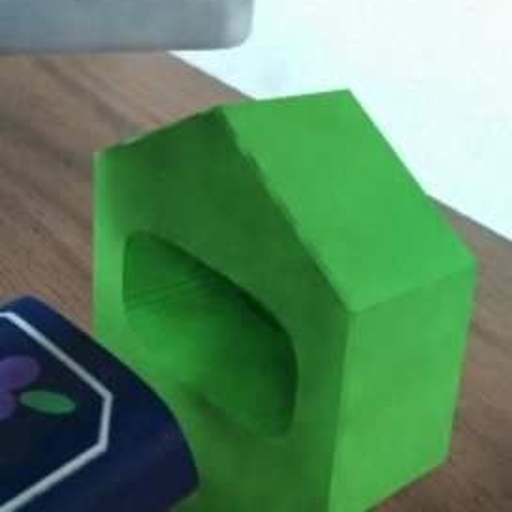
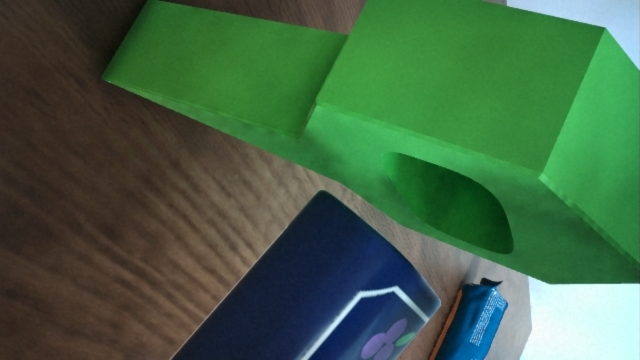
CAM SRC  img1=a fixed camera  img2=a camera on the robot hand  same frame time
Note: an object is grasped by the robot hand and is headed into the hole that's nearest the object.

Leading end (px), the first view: [109, 387]
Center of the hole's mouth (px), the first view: [202, 330]
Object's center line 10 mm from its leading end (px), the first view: [36, 431]
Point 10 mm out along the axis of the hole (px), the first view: [135, 353]
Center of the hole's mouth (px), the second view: [451, 208]
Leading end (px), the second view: [387, 249]
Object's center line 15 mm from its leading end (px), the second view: [330, 315]
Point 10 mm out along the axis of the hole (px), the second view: [427, 259]
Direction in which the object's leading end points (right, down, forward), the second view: [0.66, -0.75, 0.07]
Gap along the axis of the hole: 11.8 mm
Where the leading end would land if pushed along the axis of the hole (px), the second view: [415, 190]
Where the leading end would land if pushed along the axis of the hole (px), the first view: [188, 358]
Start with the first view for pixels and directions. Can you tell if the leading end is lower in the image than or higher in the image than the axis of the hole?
Lower
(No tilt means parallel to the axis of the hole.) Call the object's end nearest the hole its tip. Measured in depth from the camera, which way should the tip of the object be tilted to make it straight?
Away from the camera
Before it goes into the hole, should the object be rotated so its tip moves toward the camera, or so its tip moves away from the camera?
It should be rotated so its tip moves away from the camera.
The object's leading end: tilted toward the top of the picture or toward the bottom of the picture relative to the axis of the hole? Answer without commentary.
Up
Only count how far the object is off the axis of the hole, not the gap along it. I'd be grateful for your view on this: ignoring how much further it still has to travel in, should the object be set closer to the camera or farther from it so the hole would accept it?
closer
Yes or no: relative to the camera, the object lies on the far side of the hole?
Yes
